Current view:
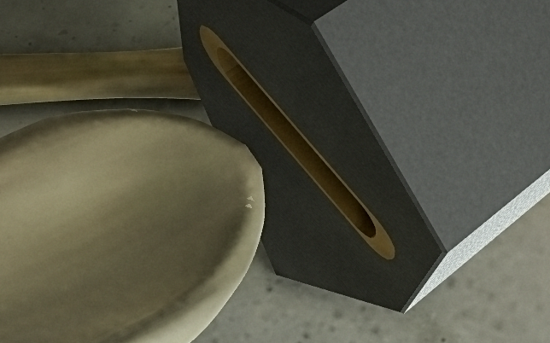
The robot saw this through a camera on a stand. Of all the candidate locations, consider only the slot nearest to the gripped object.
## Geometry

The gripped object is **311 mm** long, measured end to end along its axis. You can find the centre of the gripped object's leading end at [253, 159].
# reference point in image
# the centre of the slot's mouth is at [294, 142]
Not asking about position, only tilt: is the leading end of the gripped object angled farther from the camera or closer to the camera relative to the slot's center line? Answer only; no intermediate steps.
Farther
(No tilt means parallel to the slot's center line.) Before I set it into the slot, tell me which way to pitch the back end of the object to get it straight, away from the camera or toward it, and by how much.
Away from the camera by 5°
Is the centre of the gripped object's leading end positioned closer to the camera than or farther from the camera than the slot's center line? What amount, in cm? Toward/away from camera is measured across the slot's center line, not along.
Closer, 0.1 cm
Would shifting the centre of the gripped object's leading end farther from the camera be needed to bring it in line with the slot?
Yes
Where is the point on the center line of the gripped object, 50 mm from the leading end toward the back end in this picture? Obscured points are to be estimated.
[28, 273]
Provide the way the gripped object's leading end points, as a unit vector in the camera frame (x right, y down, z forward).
[0.76, -0.45, 0.47]
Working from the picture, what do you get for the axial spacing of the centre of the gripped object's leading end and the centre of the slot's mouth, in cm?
1.0 cm
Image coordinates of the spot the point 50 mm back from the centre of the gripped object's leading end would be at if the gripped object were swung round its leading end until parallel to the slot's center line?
[47, 302]
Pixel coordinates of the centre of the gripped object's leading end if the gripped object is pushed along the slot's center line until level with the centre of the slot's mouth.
[290, 134]
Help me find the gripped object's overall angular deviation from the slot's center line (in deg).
9°
